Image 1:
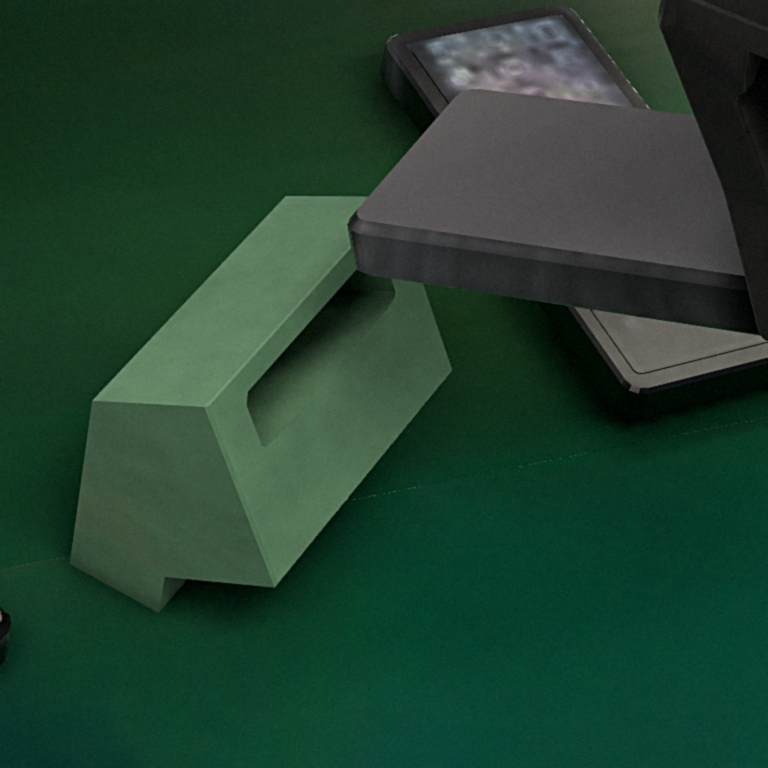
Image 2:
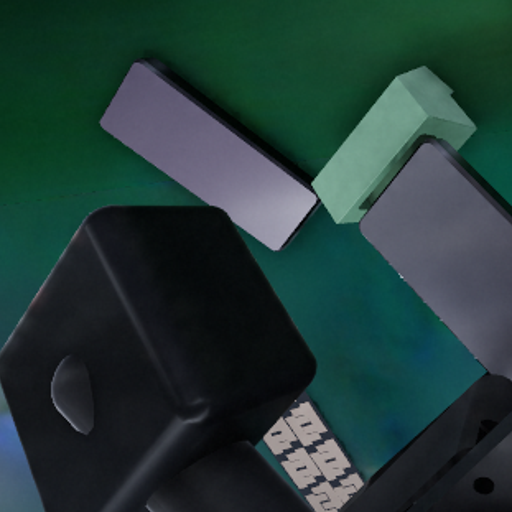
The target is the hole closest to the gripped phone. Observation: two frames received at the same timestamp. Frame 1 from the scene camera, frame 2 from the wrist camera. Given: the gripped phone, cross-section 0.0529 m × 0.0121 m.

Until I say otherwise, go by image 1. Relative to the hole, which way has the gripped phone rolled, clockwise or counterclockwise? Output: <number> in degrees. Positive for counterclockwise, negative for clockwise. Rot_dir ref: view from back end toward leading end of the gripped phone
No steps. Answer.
-1
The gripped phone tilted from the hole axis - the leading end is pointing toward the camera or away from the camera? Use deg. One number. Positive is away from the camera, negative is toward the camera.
-7
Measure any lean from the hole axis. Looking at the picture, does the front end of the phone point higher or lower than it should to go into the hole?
higher
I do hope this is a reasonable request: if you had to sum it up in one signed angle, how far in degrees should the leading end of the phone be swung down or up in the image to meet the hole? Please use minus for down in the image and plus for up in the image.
-7°
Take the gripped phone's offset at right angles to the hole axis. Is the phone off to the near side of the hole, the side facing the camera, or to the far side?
near
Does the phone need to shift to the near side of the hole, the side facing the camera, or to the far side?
far
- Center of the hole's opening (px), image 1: (323, 345)
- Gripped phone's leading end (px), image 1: (404, 176)
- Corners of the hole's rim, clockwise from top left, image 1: (379, 244), (397, 297), (264, 452), (243, 396)
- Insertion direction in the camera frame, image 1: [-0.83, -0.04, 0.56]
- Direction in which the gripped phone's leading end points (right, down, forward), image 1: [-0.89, -0.15, 0.44]
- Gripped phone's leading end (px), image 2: (396, 180)
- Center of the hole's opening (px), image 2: (397, 173)
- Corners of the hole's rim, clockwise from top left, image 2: (421, 133), (438, 136), (375, 209), (356, 210)
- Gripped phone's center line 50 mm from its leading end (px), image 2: (477, 265)
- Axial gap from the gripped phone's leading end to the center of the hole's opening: 0.0208 m
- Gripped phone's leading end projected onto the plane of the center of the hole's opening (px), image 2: (370, 145)
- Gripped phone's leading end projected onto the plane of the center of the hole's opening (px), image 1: (315, 175)
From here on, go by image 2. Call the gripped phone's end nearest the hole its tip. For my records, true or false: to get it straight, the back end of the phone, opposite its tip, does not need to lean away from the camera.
True
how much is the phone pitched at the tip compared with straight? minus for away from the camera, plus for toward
+7°
